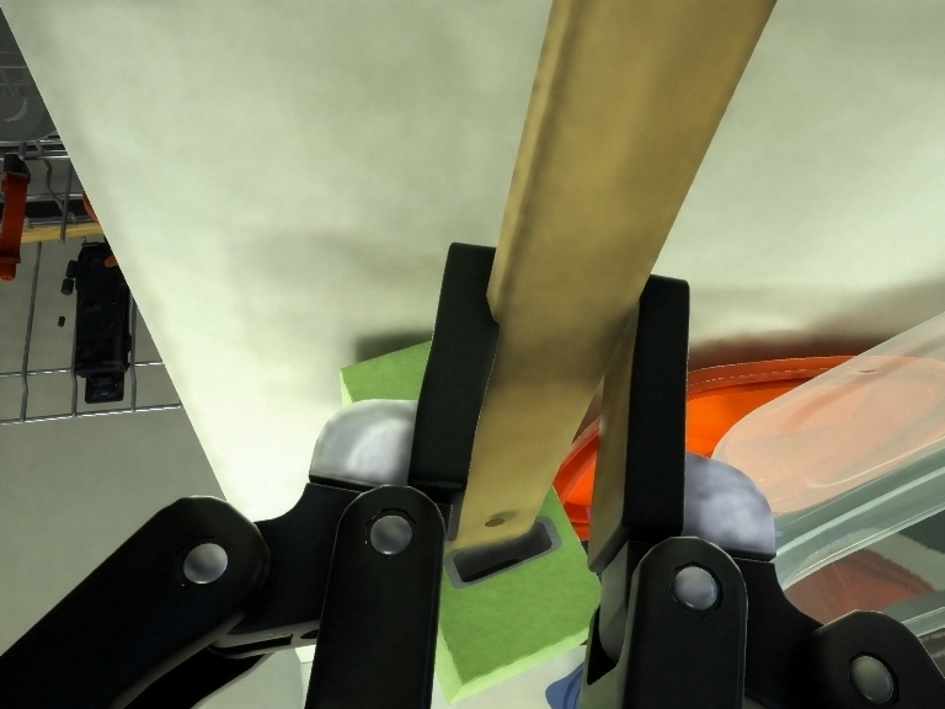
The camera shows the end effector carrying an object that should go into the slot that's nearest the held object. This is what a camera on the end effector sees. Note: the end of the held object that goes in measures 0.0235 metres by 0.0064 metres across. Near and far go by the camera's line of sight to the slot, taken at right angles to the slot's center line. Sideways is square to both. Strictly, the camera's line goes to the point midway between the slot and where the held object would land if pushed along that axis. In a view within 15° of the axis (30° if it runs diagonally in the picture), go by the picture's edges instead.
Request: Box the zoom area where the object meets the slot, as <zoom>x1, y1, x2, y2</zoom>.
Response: <zoom>360, 350, 610, 600</zoom>
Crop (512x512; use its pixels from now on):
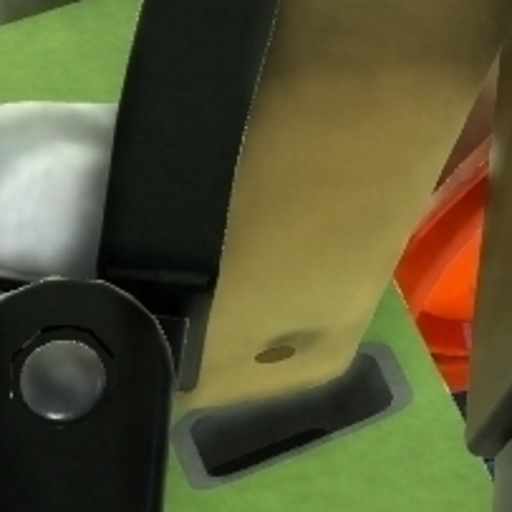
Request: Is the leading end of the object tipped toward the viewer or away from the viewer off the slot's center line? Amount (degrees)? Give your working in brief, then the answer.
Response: Leading end at [242, 376]
50 mm back along its center line: [303, 199]
If it were straight, that would be at [304, 212]
The difference has a component of 11.3 px away from the viewer
At about 10.15 px/mm, that's 11.3 / 10.15 = 1.1 mm
Its back end leans asin(1.1 / 50) = 1° that way, so its leading end points toward the viewer
Answer: 1 degree toward
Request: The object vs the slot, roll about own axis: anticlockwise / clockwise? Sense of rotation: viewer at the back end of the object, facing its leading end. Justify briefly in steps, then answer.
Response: Across its leading end, its midline runs from [155, 390] to [328, 361]
Matched to the slot, that would run from [160, 408] to [322, 344]
So it's rolled about 12° clockwise
Answer: clockwise
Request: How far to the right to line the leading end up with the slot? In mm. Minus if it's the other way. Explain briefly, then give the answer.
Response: Leading end at [242, 376], slot at [292, 412]
Gap along the axis ≈ 12.9 mm
Pushed straight in, it lands at [231, 406]
Its miss has a component of 58.2 px to the left
Scale that way ≈ 8.13 px/mm
Offset = 58.2 / 8.13 = 7.2 mm
Answer: 7.2
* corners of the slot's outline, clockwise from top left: [184, 419], [369, 345], [398, 406], [210, 483]
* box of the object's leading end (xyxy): [154, 341, 330, 412]
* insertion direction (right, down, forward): [-0.10, 0.49, 0.87]
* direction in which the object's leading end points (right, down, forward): [-0.10, 0.51, 0.85]
